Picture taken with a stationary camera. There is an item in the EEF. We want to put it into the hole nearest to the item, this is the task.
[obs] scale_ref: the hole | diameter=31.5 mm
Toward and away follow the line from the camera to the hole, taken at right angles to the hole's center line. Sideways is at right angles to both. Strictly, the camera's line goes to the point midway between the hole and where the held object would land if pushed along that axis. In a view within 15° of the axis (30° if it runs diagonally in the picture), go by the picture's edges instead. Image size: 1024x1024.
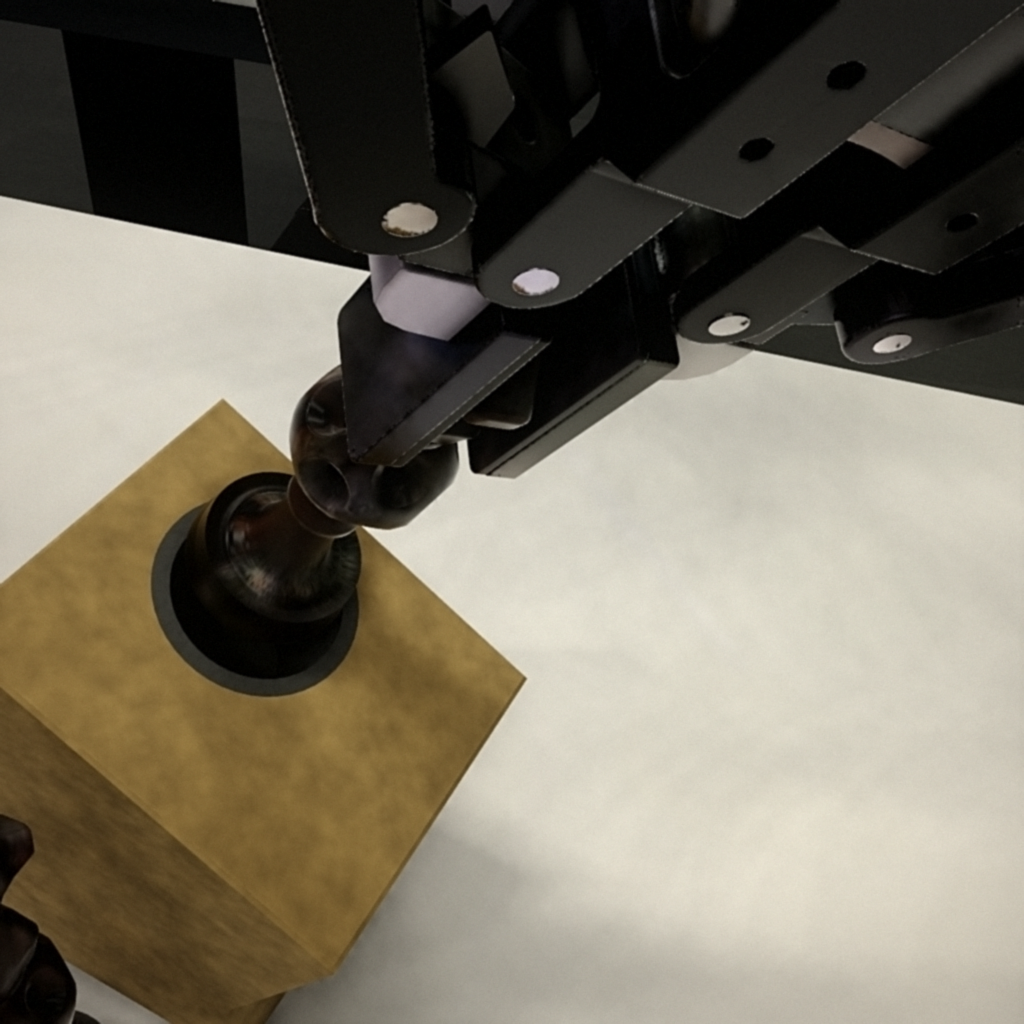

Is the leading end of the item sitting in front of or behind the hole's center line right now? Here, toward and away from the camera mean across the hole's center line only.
behind

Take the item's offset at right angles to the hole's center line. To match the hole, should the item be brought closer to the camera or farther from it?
Closer
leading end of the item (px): (267, 565)
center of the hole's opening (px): (259, 593)
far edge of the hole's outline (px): (310, 537)
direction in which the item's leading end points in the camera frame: [-0.52, 0.43, 0.73]
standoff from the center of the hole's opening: 0.6 mm
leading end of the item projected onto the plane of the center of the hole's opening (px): (265, 567)
